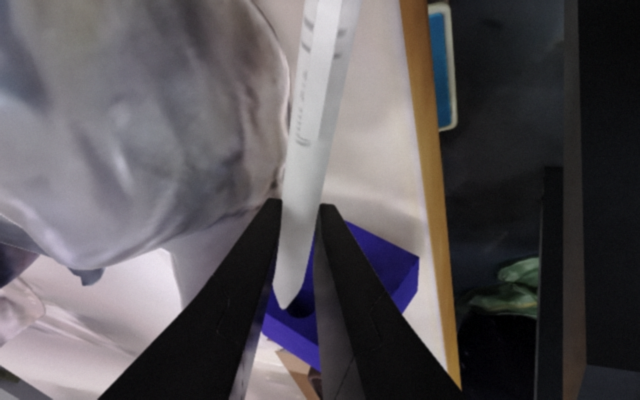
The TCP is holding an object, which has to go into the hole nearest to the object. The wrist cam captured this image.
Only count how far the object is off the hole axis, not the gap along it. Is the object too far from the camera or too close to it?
Too close to the camera, by 4.8 mm.

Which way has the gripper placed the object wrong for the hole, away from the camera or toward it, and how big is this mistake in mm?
Toward the camera, 4.8 mm.

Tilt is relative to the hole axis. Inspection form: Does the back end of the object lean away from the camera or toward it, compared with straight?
The back end leans 5.4° toward the camera.

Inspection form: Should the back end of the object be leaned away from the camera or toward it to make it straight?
The back end should be leaned 5.4° away from the camera.

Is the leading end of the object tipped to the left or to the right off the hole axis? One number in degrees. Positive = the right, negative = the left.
-12.6

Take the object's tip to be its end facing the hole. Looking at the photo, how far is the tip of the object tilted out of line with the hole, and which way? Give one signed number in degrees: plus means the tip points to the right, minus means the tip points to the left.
-12.6°

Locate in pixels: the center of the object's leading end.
(282, 309)

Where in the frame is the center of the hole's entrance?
(301, 303)

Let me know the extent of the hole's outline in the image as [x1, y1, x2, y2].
[285, 289, 317, 318]

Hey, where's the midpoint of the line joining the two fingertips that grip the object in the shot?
(303, 208)

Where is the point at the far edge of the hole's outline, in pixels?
(296, 290)

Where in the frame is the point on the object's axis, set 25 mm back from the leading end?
(288, 273)

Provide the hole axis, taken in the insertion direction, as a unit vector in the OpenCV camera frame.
[0.11, 0.64, 0.76]

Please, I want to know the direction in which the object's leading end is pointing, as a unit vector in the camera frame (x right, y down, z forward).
[-0.13, 0.62, 0.78]

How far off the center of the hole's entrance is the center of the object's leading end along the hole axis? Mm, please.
8.3 mm

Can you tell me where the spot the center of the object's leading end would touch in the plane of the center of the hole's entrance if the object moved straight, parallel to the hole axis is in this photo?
(286, 320)
